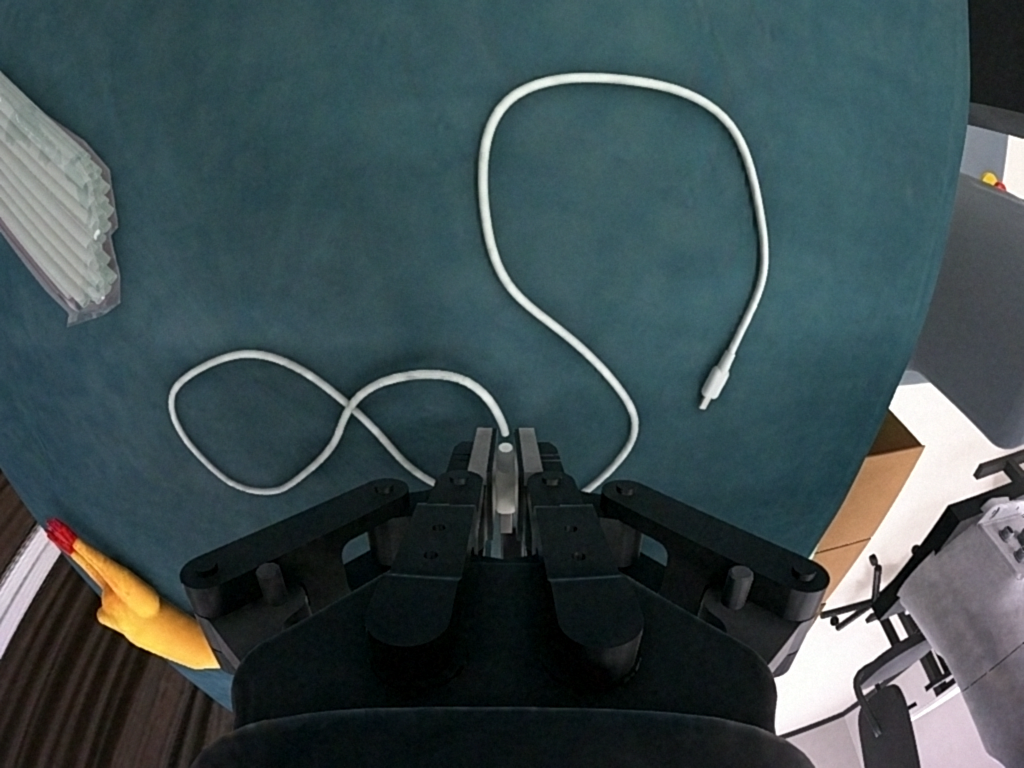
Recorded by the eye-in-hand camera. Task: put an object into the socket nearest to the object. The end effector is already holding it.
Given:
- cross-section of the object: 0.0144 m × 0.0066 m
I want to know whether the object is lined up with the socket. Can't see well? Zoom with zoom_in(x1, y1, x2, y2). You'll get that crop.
zoom_in(440, 390, 650, 600)
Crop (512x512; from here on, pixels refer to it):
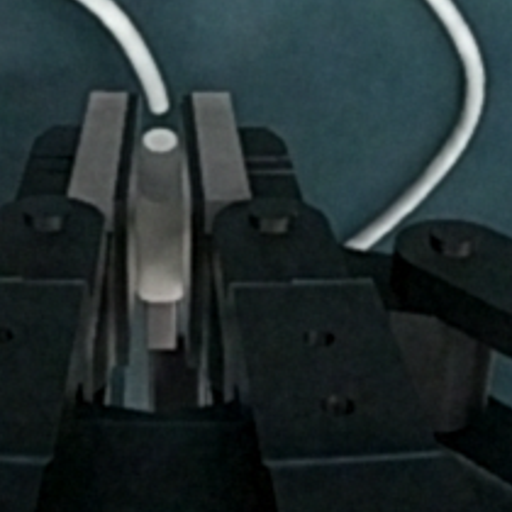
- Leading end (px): [159, 315]
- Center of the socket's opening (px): [176, 374]
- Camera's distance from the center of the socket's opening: 18.0 cm
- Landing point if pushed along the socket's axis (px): [160, 374]
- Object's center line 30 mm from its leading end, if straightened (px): [156, 164]
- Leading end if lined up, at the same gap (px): [176, 315]
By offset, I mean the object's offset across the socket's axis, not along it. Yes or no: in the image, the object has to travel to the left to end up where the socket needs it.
No
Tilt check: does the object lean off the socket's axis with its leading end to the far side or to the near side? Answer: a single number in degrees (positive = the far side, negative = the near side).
5
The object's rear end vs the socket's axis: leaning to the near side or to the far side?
Near side
